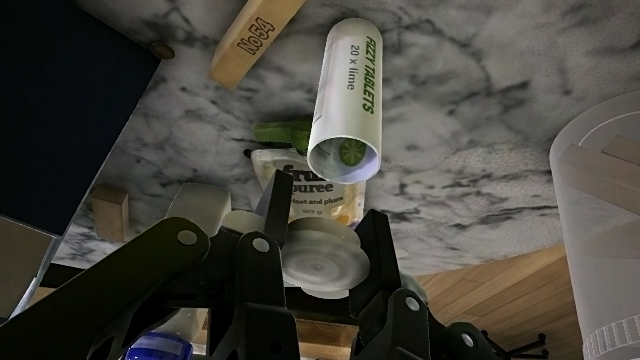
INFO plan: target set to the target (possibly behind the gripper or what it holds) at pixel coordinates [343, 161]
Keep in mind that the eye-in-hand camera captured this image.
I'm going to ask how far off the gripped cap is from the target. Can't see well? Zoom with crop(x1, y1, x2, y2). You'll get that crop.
crop(250, 110, 440, 300)
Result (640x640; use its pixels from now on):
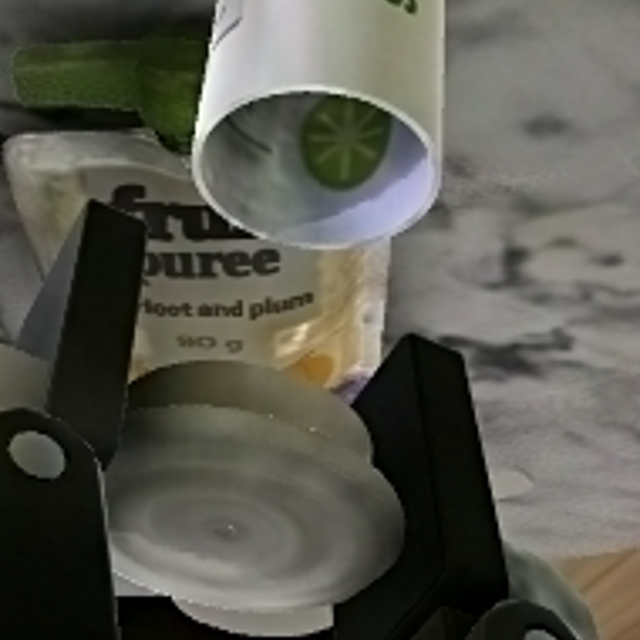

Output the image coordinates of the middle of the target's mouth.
(315, 172)

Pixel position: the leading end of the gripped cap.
(240, 439)

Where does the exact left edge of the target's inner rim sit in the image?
(198, 161)

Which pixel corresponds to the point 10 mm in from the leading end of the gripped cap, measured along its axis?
(226, 523)

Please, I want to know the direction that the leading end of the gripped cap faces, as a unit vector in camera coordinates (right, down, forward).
[0.15, -0.74, 0.65]

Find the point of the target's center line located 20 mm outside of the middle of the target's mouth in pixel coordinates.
(303, 311)

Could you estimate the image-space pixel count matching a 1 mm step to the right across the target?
8.4

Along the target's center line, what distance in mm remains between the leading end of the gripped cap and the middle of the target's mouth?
35.5 mm

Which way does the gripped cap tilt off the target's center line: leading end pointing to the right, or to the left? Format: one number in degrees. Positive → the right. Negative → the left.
3

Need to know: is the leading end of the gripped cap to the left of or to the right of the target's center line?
Left

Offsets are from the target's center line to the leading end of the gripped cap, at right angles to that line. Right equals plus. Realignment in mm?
5.3 mm

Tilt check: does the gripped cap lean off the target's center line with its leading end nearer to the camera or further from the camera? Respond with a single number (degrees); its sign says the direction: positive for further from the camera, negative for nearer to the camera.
4
